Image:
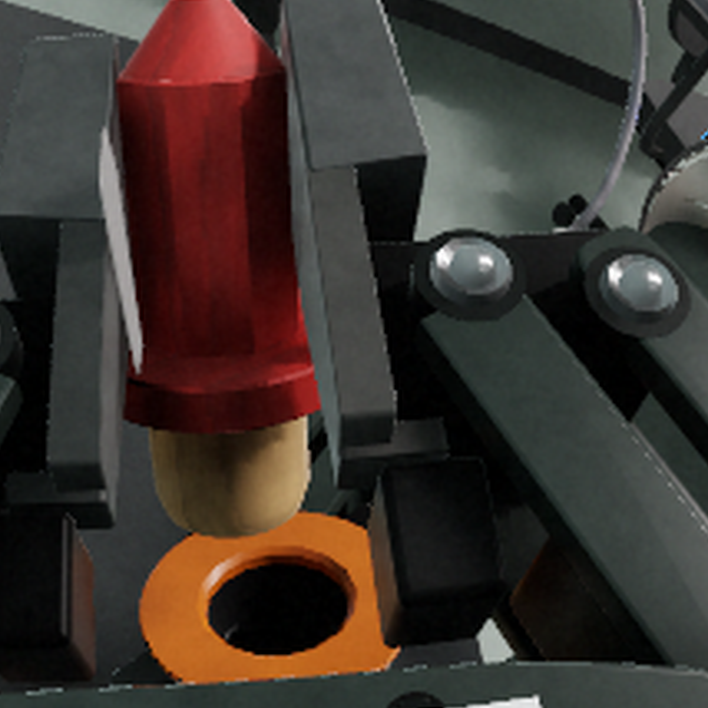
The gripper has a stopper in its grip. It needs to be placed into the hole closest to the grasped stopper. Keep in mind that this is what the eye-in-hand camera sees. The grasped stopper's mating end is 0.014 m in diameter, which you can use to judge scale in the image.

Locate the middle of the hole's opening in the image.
x=276, y=598
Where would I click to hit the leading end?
x=233, y=501
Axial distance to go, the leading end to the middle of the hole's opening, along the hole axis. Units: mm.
13.3 mm
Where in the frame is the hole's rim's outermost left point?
x=202, y=605
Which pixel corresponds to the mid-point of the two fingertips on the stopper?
x=200, y=67
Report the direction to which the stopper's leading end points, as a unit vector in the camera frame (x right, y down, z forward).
[0.04, 0.95, 0.29]
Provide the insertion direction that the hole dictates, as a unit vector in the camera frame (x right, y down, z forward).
[0.06, 0.92, 0.39]
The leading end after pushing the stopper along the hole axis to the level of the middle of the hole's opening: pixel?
x=245, y=601
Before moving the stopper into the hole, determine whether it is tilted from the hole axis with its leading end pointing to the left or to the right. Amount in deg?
1° left
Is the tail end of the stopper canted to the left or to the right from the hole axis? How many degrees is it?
1° right
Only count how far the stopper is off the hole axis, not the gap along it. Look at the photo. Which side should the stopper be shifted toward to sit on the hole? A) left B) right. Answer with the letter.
B
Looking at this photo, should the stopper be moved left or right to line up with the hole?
It should be moved right.
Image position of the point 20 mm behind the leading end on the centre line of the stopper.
x=217, y=301
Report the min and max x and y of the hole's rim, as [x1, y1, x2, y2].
[202, 549, 350, 652]
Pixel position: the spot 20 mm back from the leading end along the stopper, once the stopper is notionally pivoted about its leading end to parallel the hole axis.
x=213, y=312
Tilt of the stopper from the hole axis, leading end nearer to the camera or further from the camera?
nearer
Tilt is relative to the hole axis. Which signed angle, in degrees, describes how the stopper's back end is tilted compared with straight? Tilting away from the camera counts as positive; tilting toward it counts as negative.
+6°
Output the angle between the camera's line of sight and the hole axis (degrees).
45
